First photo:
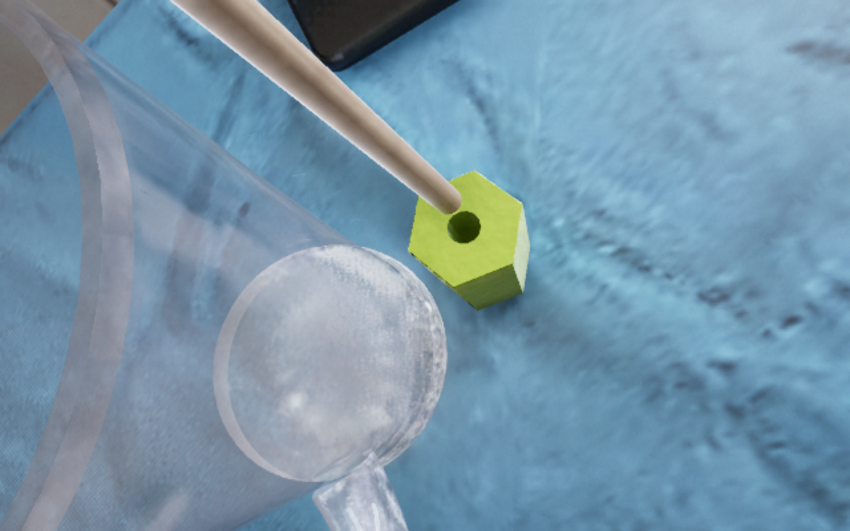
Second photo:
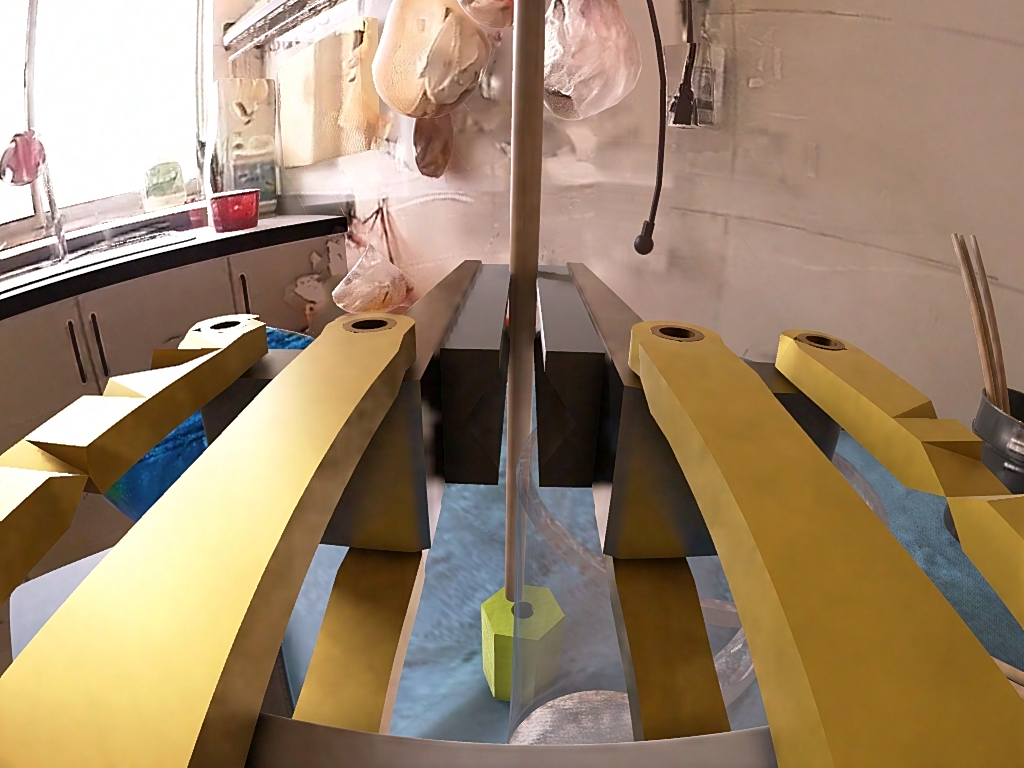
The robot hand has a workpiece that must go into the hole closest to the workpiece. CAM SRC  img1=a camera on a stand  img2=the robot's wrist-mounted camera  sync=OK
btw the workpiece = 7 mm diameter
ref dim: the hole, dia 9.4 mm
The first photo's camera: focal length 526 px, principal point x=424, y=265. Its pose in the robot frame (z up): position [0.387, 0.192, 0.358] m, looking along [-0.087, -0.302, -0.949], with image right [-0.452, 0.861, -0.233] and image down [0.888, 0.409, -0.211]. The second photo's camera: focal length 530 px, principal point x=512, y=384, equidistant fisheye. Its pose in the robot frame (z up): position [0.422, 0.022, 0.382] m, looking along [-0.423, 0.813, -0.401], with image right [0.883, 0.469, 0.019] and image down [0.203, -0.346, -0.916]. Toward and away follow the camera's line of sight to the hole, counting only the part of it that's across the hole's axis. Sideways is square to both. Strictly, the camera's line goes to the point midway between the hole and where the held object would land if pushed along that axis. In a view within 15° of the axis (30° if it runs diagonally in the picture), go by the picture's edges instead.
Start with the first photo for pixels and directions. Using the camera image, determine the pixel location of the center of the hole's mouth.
x=463, y=227
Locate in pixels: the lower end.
x=449, y=202
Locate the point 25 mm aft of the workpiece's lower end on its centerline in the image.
x=408, y=166
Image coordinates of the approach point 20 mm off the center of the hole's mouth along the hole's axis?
x=450, y=203
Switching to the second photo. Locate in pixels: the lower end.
x=513, y=595
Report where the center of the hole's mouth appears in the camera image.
x=522, y=610
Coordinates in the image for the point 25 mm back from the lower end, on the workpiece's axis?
x=515, y=556
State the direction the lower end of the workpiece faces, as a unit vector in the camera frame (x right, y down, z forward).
[-0.02, 0.83, 0.56]
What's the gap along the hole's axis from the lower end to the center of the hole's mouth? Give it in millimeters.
10.4 mm
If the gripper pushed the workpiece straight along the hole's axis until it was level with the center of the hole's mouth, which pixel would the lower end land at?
x=513, y=613
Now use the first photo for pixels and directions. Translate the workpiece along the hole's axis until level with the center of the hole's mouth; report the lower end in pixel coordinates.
x=456, y=214
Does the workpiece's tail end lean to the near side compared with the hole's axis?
no
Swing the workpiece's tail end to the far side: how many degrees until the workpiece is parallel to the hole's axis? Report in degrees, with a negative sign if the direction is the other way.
-5
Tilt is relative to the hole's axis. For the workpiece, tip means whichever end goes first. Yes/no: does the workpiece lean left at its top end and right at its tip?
yes
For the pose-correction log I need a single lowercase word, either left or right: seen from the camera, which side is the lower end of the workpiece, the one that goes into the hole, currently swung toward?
right
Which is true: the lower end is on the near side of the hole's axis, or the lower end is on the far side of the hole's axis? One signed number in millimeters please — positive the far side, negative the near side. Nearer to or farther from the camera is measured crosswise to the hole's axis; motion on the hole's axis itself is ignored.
+4.2
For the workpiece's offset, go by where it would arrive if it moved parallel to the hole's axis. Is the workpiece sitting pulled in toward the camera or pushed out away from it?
Pushed out away from the camera, 4.2 mm.
